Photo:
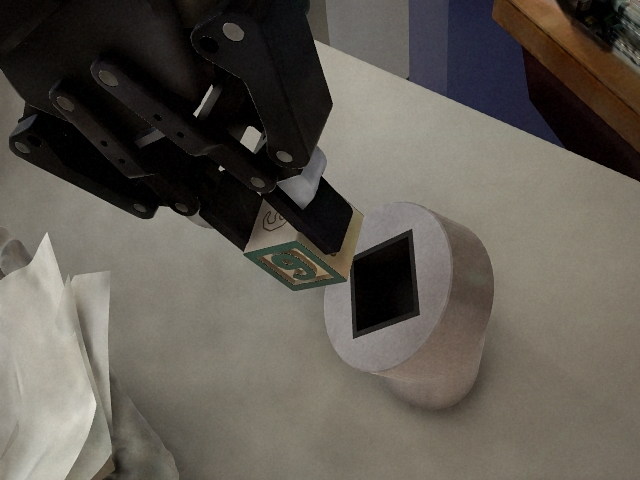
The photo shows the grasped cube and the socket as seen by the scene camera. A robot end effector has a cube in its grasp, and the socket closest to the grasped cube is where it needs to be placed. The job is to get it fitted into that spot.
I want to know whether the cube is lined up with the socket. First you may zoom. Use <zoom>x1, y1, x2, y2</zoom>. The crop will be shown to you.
<zoom>230, 160, 460, 390</zoom>
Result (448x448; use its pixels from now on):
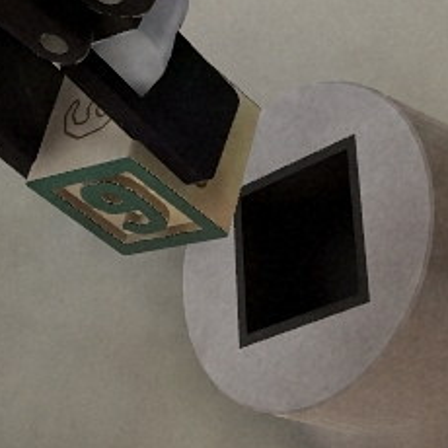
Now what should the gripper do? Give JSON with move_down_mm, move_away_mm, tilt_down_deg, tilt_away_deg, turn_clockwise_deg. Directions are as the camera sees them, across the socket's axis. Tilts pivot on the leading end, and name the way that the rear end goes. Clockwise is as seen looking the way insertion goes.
{"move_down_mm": 4.4, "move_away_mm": -1.0, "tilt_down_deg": 15, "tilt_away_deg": -1, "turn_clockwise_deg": -8}
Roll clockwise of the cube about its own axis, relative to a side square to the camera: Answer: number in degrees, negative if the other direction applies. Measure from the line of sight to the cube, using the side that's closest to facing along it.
-36
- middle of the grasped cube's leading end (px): (193,183)
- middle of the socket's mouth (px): (296,242)
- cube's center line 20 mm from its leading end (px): (129,133)
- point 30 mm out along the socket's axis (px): (196,207)
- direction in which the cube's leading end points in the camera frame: [0.64, 0.52, 0.57]
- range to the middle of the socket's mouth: 31.2 cm
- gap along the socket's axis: 32.3 mm
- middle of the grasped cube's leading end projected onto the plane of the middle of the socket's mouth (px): (300,222)
